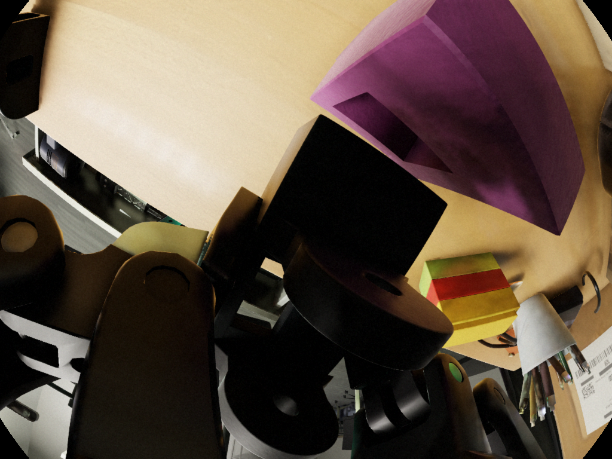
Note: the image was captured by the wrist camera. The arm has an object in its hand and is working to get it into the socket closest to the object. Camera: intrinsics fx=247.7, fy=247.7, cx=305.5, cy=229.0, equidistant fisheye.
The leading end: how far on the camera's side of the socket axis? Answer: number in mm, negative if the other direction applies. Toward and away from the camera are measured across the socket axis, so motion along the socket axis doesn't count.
+17

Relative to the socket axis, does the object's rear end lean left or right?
Right

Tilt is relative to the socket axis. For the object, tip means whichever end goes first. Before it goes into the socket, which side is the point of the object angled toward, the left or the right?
It's angled toward the left.

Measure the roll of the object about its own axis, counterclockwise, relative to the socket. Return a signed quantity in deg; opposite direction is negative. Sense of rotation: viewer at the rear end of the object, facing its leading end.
+2.0

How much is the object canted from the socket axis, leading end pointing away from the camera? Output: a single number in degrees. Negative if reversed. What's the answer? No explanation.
+0.9

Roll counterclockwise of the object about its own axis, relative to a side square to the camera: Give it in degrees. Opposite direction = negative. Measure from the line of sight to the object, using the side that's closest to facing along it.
-21.1
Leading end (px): (367, 158)
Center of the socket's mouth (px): (389, 134)
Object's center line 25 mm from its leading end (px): (319, 242)
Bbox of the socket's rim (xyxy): [332, 91, 454, 173]
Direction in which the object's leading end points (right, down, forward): [0.48, -0.86, -0.19]
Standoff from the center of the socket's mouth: 14 mm
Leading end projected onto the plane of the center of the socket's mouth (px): (394, 116)
